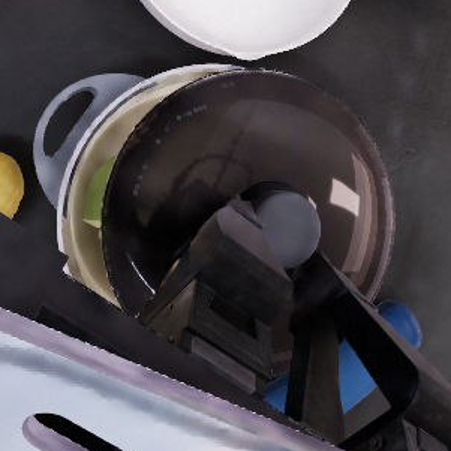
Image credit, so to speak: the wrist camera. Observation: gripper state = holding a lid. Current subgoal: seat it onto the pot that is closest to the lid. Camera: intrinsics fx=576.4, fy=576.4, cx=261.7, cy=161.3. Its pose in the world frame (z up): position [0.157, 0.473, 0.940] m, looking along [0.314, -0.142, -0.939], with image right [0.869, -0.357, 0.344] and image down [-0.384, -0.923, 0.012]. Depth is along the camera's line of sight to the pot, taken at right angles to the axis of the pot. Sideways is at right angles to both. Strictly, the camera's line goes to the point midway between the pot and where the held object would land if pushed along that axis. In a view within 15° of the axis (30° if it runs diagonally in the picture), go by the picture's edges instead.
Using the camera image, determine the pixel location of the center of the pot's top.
x=221, y=219
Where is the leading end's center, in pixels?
x=256, y=221
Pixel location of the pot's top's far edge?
x=350, y=263
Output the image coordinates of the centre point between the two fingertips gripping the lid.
x=277, y=231
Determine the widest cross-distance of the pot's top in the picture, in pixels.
313
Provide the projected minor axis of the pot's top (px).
298
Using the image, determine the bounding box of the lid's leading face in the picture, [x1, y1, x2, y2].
[100, 70, 386, 375]
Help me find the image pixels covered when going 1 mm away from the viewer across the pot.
2.5
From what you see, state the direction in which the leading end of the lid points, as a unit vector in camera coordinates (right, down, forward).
[-0.35, 0.02, 0.94]
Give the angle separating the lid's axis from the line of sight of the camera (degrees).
20
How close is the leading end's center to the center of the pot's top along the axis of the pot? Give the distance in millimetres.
4 mm
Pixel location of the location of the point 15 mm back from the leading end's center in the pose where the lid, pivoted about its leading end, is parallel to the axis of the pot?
x=270, y=226
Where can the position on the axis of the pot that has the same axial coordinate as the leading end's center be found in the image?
x=223, y=220
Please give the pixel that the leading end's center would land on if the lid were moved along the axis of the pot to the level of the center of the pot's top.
x=253, y=220
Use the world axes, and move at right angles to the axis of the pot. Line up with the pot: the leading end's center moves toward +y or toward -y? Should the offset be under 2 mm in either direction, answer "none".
+y
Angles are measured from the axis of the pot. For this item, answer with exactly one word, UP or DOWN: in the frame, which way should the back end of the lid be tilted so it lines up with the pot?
DOWN
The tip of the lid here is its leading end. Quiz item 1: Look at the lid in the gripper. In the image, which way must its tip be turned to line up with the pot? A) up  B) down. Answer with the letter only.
A
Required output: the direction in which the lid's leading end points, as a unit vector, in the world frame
[-0.01, -0.03, -1.00]
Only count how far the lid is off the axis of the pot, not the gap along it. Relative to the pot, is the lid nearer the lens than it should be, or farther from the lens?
Farther
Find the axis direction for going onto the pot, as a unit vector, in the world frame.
[0.00, 0.00, -1.00]
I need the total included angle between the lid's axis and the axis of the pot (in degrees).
2
